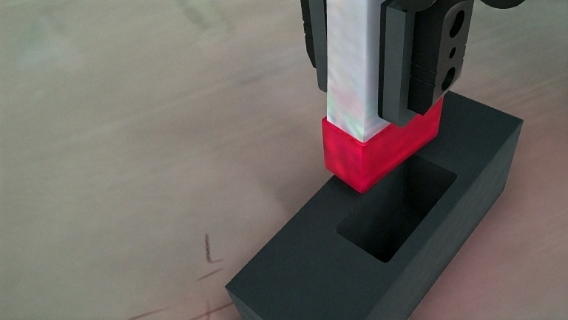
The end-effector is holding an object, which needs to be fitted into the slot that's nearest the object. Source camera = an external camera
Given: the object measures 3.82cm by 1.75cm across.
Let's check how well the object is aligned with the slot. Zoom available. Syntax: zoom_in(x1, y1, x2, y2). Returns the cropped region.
zoom_in(240, 40, 520, 320)
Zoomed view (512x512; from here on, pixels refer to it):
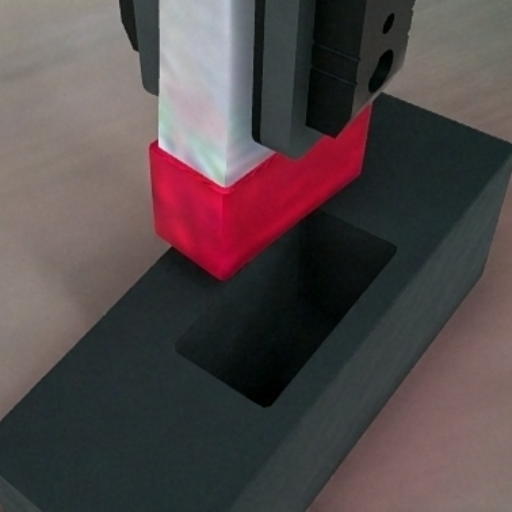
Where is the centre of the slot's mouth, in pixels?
[287, 296]
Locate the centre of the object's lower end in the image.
[259, 202]
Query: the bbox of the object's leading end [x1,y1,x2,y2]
[151, 132, 363, 283]
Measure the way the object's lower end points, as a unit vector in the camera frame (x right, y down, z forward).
[0.10, 0.71, 0.70]
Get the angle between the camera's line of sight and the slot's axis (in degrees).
36
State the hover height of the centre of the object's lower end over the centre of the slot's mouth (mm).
3
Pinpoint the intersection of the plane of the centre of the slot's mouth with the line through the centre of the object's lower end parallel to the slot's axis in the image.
[259, 214]
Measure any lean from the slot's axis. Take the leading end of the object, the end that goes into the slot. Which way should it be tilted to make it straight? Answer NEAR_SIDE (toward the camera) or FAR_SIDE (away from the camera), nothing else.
FAR_SIDE
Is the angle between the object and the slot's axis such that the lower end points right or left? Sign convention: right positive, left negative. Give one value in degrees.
-3
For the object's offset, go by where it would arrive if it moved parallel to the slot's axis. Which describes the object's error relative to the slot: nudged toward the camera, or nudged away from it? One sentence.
It's nudged away from the camera.
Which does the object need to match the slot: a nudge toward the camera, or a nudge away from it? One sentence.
It needs a nudge toward the camera.
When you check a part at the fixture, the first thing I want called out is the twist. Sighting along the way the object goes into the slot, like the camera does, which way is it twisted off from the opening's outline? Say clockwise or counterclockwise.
clockwise
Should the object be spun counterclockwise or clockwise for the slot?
Counterclockwise
